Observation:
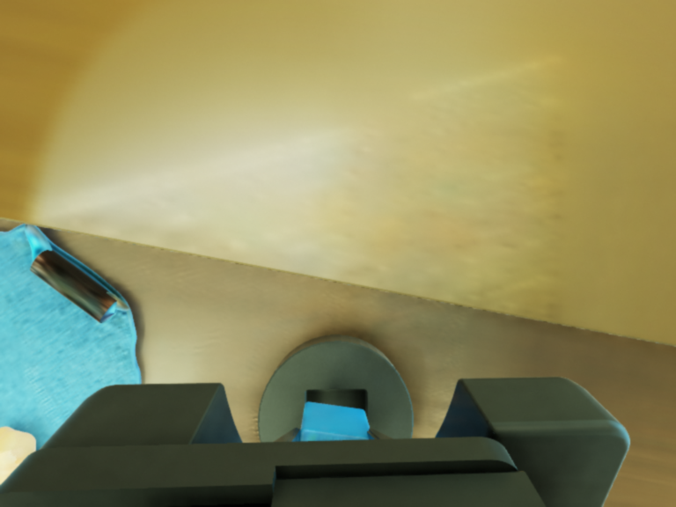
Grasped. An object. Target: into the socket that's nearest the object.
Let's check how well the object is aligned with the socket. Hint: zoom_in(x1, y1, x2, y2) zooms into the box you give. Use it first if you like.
zoom_in(270, 350, 410, 490)
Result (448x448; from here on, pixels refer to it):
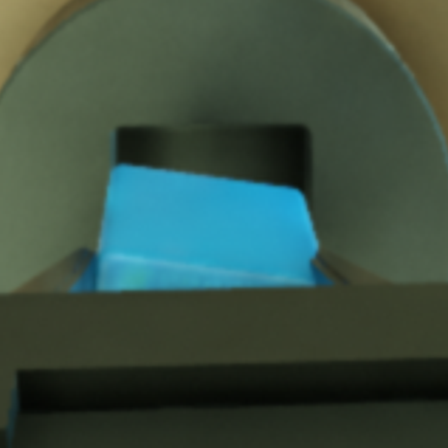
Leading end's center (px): (194, 268)
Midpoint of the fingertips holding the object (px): (188, 272)
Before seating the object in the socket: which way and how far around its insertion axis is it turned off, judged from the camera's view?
clockwise 9°
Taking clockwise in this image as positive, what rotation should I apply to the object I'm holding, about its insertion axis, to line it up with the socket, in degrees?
-9°
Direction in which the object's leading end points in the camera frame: [-0.04, 0.07, 1.00]
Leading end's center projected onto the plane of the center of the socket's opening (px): (194, 216)
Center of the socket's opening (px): (211, 225)
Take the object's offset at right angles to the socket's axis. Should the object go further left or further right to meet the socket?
right
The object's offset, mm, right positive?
-2.7 mm
